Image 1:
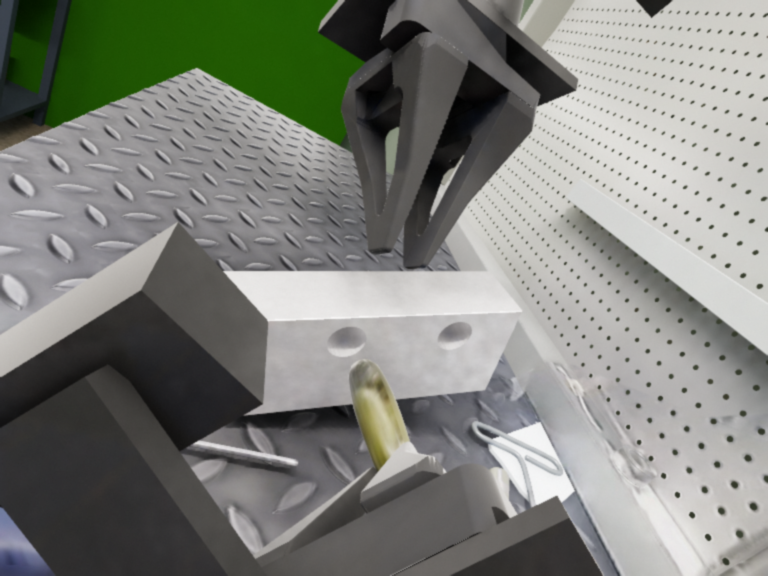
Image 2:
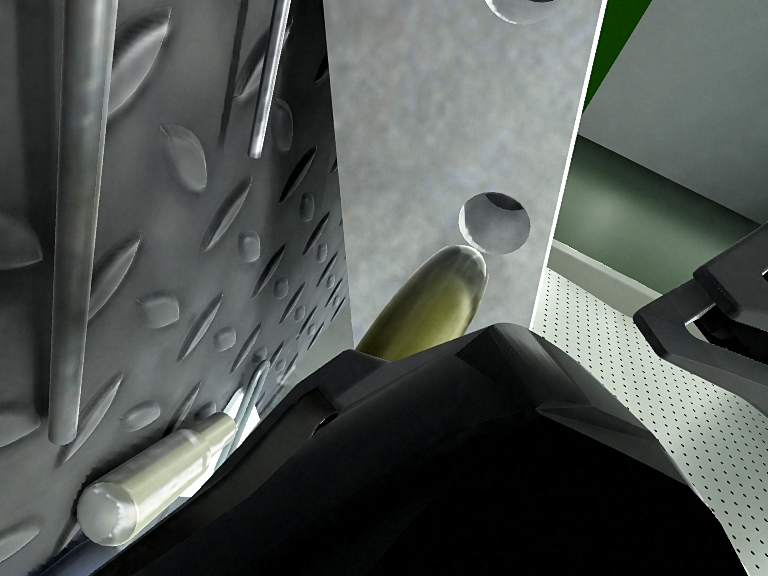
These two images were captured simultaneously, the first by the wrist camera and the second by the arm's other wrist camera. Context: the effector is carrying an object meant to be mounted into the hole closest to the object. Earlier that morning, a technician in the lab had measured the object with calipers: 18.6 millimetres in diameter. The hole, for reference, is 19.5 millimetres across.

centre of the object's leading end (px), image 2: [467, 260]
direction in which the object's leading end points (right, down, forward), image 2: [0.50, -0.60, 0.62]
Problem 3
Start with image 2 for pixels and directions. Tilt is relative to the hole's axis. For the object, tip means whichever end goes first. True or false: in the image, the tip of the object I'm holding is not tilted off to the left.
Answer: True
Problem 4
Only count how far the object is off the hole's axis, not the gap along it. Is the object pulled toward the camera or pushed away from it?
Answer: pushed
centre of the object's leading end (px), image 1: [361, 365]
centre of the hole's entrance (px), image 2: [493, 224]
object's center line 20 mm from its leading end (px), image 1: [374, 402]
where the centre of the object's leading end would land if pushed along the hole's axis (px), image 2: [478, 236]
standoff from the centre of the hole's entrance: 12.6 mm
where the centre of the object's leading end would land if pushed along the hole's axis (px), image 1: [354, 347]
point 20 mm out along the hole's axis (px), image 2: [475, 265]
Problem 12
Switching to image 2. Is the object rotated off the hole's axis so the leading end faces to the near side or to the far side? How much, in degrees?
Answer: 6 degrees to the near side
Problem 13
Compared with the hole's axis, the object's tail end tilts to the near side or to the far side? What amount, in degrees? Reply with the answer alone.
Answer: 6 degrees to the far side
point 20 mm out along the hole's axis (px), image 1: [356, 372]
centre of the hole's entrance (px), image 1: [346, 342]
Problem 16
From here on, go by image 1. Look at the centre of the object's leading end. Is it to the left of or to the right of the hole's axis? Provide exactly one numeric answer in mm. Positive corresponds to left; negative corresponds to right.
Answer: -2.9
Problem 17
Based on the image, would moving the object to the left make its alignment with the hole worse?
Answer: No
